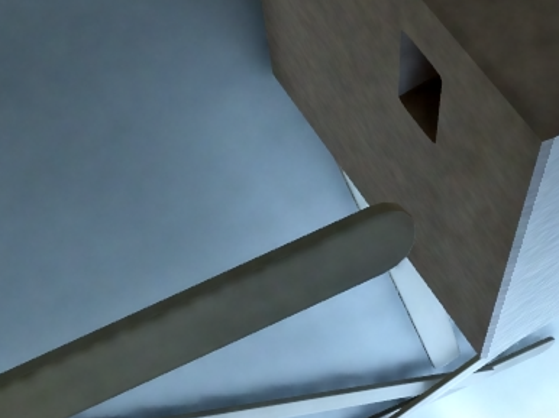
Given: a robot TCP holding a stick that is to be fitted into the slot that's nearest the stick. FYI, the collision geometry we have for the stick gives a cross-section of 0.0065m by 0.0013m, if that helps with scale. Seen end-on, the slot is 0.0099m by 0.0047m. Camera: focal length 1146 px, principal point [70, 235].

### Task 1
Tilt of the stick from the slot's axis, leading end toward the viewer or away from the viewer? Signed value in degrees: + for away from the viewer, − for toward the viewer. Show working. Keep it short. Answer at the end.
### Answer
If it were straight, the stick would be seen about 76° from end-on
It's seen about 71° from end-on
Its back end leans 76 - 71 = 5° toward the viewer, so its leading end points away from the viewer
So: 5
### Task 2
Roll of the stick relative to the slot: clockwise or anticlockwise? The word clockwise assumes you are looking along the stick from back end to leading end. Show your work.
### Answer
Across its leading end, its midline runs from [408, 219] to [417, 229]
Matched to the slot, that would run from [408, 217] to [417, 231]
So it's rolled about 22° anticlockwise
So: anticlockwise
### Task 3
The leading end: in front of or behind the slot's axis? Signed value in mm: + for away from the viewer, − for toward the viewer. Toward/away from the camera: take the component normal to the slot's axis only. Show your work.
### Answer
Leading end at [412, 224], slot at [418, 89]
Gap along the axis ≈ 3.2 mm
Pushed straight in, it lands at [449, 202]
Its miss has a component of 33.5 px away from the viewer
Scale that way ≈ 4.09 px/mm
Offset = 33.5 / 4.09 = 8.2 mm
So: 8.2
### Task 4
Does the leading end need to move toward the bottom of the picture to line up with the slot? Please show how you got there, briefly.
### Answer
Leading end at [412, 224], slot at [418, 89]
Gap along the axis ≈ 3.2 mm
Pushed straight in, it lands at [449, 202]
Its miss has a component of 113.5 px toward the bottom of the picture
Scale that way ≈ 13.89 px/mm
Offset = 113.5 / 13.89 = 8.2 mm
So: no
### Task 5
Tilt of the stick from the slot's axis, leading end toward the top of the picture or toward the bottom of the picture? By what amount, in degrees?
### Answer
5° down
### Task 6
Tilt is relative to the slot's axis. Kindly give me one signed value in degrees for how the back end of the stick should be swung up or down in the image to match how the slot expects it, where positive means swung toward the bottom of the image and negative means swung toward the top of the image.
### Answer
+5°
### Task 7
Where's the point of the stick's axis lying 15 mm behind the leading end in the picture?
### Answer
[233, 305]
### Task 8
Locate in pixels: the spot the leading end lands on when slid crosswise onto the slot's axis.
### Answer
[378, 112]
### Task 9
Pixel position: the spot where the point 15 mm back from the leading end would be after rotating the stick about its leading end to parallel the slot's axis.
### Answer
[240, 323]
